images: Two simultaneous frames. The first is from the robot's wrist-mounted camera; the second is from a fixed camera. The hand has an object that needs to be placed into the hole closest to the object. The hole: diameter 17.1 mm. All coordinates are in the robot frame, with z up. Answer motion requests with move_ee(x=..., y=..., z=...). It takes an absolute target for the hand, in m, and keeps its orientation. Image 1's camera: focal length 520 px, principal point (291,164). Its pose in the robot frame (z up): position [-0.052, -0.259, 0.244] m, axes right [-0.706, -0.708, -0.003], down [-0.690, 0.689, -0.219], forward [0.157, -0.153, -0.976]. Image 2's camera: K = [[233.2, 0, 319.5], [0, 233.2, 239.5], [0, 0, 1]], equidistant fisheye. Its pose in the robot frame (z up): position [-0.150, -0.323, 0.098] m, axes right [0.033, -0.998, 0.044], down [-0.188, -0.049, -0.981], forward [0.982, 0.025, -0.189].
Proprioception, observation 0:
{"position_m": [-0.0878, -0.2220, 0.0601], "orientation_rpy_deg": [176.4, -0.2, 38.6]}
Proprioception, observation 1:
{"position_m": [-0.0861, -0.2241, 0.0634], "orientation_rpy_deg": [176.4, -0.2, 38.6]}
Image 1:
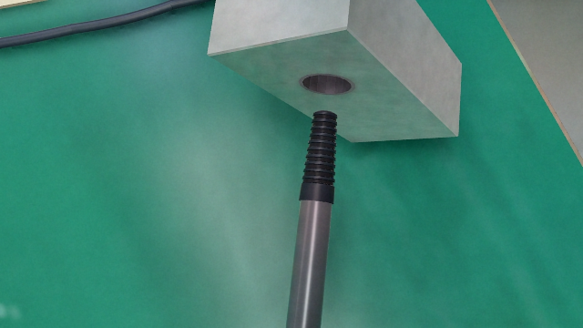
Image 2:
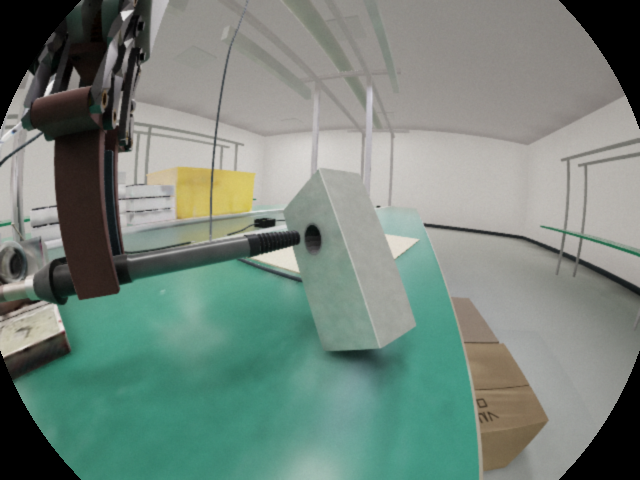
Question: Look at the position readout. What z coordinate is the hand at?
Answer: 0.0634
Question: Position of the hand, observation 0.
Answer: [-0.0878, -0.2220, 0.0601]
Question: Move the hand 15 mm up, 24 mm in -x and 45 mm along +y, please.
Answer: move_ee(x=-0.1101, y=-0.1791, z=0.0784)
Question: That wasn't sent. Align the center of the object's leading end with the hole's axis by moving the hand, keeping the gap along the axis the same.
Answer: move_ee(x=-0.0857, y=-0.2238, z=0.0614)
